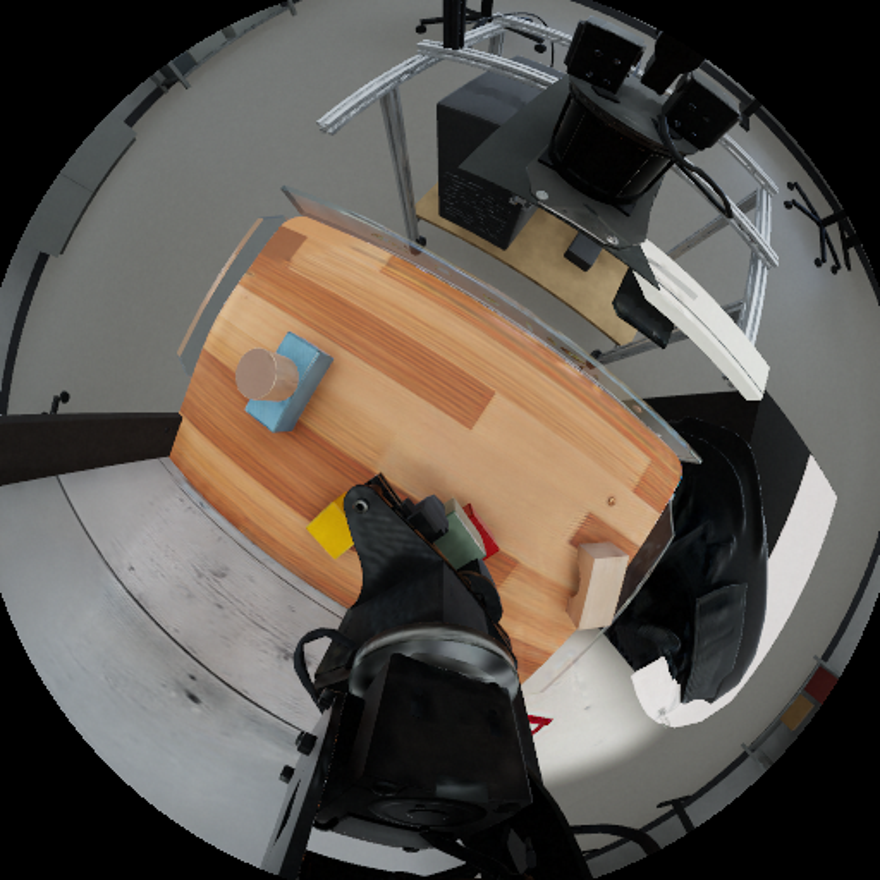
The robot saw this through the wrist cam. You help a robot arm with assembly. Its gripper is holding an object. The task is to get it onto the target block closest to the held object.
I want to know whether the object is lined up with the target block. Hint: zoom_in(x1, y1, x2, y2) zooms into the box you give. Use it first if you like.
zoom_in(340, 430, 530, 620)
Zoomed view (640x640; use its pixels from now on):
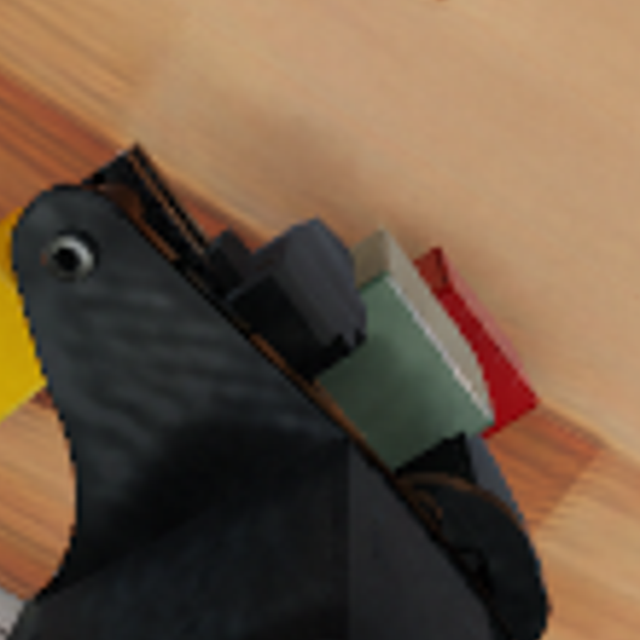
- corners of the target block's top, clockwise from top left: [316, 374], [451, 284], [543, 406], [411, 491]

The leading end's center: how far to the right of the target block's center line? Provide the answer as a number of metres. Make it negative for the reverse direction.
-0.0112

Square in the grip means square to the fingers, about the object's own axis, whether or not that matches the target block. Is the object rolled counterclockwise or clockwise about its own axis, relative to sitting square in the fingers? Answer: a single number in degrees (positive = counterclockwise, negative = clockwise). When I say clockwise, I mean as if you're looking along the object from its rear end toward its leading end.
-1.0

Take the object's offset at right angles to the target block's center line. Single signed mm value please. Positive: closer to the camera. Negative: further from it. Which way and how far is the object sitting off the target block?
15.3

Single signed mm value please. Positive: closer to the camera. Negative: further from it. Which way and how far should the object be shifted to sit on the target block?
-15.3

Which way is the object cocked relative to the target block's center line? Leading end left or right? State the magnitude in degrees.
0.7° right
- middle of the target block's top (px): [431, 391]
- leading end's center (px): [360, 337]
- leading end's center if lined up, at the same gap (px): [434, 409]
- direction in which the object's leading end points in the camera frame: [0.02, -0.06, 1.00]
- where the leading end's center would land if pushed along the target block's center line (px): [359, 322]

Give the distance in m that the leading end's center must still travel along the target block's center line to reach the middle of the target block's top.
Can't tell exactly from this far: probably 0.0050 to 0.0260 m. A closer look would help.
